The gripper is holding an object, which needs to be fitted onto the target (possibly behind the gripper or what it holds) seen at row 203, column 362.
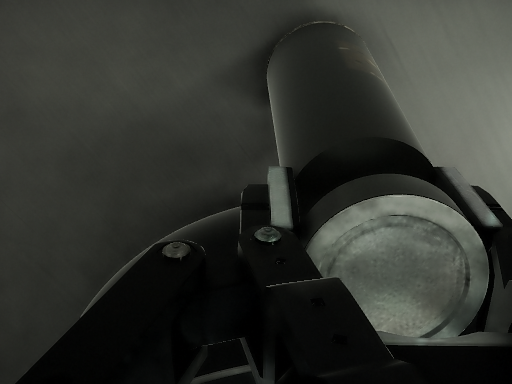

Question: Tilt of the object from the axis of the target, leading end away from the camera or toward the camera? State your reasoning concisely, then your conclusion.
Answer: If it were straight, the object would be seen about 42° from end-on
It's seen about 30° from end-on
Its back end leans 42 - 30 = 12° toward the camera, so its leading end points away from the camera
=> away
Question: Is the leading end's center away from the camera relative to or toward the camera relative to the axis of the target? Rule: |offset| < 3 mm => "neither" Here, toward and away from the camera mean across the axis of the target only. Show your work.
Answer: Leading end at (380, 256), target at (362, 203)
Gap along the axis ≈ 24.3 mm
Pushed straight on, it lands at (361, 196)
Its miss has a component of 6.5 px toward the camera
Scale that way ≈ 3.03 px/mm
Offset = 6.5 / 3.03 = 2.1 mm
=> neither
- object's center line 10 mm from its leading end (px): (388, 277)
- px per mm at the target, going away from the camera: 3.0
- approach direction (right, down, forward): [-0.04, -0.56, 0.83]
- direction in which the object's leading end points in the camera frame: [0.01, -0.37, 0.93]
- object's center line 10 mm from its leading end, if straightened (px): (390, 286)
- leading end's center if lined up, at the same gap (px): (381, 263)
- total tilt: 13°
